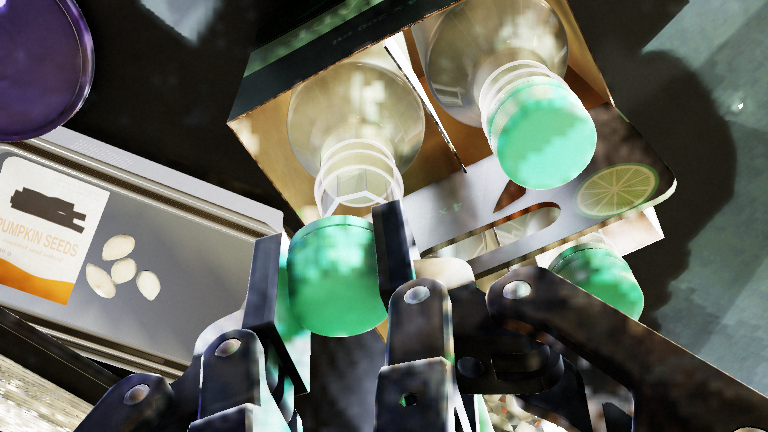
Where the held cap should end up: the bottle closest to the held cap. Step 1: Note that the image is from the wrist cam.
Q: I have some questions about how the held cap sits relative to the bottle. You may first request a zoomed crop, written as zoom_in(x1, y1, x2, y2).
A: zoom_in(250, 180, 470, 400)
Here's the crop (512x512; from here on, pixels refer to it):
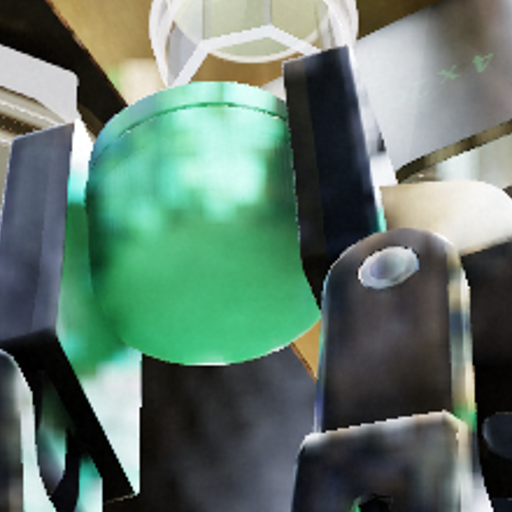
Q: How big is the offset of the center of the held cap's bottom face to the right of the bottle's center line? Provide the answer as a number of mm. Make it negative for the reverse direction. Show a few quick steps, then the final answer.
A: Leading end at x=204, y=166, bottle at x=257, y=104
Gap along the axis ≈ 13.5 mm
Pushed straight on, it lands at x=205, y=102
Its miss has a component of 52.1 px left
Scale that way ≈ 8.74 px/mm
Offset = 52.1 / 8.74 = 6.0 mm
Answer: -6.0
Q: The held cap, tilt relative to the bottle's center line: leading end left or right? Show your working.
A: Leading end at x=204, y=166
10 mm back along its center line: x=212, y=235
If it were straight, that would be at x=204, y=220
The difference has a component of 7.5 px right
At about 9.76 px/mm, that's 7.5 / 9.76 = 0.8 mm
Its back end leans asin(0.8 / 10) = 5° that way, so its leading end points left
Answer: Left
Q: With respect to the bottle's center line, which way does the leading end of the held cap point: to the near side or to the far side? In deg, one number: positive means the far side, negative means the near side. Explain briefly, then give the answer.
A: Leading end at x=204, y=166
10 mm back along its center line: x=212, y=235
If it were straight, that would be at x=204, y=220
The difference has a component of 17.0 px to the far side
At about 7.99 px/mm, that's 17.0 / 7.99 = 2.1 mm
Its back end leans asin(2.1 / 10) = 12° that way, so its leading end points to the near side
Answer: -12
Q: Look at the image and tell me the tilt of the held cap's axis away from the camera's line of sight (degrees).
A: 45 deg
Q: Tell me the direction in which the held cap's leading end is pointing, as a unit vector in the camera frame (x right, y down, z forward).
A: [-0.12, -0.67, 0.73]
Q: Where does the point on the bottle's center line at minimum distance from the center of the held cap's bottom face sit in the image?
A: x=260, y=169
